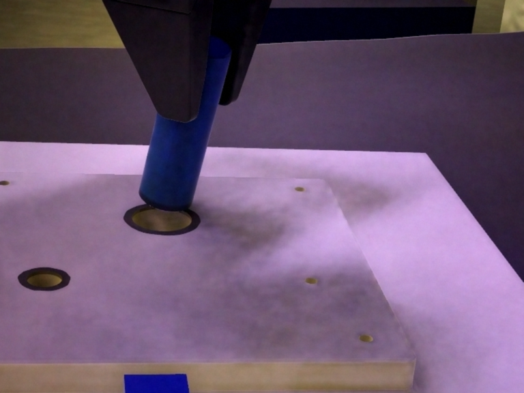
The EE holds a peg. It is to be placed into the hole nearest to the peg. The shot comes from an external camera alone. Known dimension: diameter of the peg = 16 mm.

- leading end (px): [165, 197]
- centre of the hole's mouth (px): [162, 218]
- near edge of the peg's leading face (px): [163, 212]
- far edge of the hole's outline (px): [162, 206]
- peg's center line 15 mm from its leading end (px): [176, 153]
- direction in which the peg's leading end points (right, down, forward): [-0.25, 0.84, 0.48]
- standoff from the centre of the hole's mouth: 2.9 mm
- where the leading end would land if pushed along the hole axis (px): [164, 207]
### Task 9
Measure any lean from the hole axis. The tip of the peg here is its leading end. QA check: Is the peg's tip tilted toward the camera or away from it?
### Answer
The tip is tilted 7° away from the camera.
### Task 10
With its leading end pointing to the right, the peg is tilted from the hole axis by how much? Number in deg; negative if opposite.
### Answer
-9
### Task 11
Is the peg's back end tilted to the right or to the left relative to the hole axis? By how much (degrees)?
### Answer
9° right
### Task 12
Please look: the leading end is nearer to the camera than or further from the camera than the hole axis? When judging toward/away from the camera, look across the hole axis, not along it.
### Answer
further
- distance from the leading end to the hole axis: 8.1 mm
